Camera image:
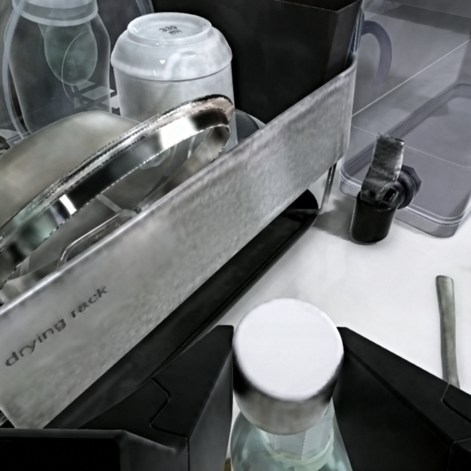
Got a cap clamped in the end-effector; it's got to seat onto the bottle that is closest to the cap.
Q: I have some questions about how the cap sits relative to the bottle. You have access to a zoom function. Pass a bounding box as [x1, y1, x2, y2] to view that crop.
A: [210, 280, 400, 470]
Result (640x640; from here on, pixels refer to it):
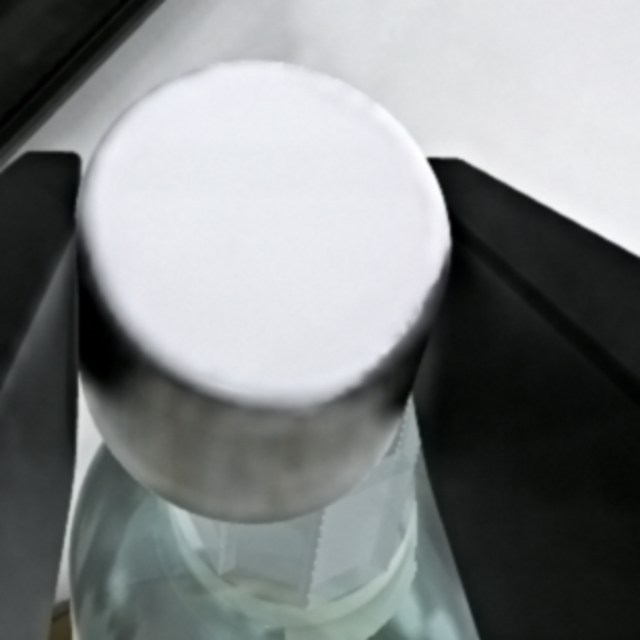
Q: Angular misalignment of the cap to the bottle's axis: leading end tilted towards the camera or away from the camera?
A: away
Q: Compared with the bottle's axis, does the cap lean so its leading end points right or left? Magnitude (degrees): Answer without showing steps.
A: left, 2°
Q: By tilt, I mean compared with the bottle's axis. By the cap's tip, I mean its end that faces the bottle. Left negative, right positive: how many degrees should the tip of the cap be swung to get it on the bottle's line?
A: 2°
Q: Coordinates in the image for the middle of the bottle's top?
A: (309, 381)
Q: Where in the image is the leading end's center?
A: (241, 353)
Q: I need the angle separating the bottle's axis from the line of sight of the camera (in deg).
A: 29°
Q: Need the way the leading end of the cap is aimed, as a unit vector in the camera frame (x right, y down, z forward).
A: [0.02, 0.65, 0.76]
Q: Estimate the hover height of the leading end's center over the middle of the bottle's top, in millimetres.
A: 4 mm
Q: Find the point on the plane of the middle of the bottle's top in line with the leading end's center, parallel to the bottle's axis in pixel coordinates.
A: (239, 380)
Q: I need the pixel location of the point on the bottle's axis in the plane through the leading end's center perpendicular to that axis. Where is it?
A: (313, 355)
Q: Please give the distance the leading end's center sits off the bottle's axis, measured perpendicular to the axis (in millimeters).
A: 5 mm
